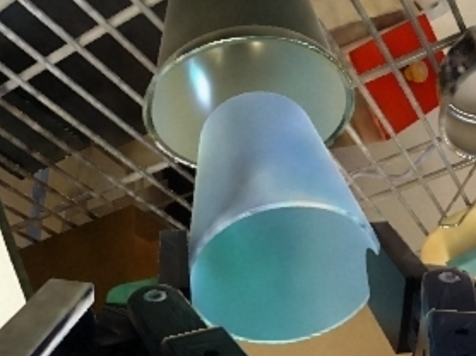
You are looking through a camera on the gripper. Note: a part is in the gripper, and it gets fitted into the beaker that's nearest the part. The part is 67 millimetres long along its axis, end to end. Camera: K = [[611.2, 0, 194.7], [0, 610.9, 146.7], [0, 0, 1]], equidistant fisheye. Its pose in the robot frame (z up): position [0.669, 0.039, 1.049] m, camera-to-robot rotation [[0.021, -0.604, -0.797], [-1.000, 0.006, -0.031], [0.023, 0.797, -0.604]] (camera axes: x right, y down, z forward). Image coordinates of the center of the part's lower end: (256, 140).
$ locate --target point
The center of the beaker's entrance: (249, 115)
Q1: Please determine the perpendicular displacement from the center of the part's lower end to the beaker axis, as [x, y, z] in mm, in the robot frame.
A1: [4.3, 2.3, 0.0]
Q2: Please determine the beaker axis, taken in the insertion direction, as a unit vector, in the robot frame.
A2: [0.00, 0.00, -1.00]
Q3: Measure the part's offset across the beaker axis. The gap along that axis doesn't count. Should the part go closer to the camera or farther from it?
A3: Closer
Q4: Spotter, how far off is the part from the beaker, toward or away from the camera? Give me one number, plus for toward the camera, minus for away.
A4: -4.6 mm
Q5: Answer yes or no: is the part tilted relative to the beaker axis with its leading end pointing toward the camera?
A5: no
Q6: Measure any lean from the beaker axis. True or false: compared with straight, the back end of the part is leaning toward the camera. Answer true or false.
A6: true
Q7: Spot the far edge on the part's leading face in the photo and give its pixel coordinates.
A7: (262, 185)
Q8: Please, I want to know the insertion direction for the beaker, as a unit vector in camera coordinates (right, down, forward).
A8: [-0.02, -0.80, 0.60]
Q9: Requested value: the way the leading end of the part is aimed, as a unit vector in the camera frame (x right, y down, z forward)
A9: [-0.04, -0.54, 0.84]
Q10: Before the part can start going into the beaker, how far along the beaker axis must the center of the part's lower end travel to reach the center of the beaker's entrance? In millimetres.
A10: 7.6 mm
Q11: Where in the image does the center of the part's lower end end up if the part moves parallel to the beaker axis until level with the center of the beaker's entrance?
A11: (254, 123)
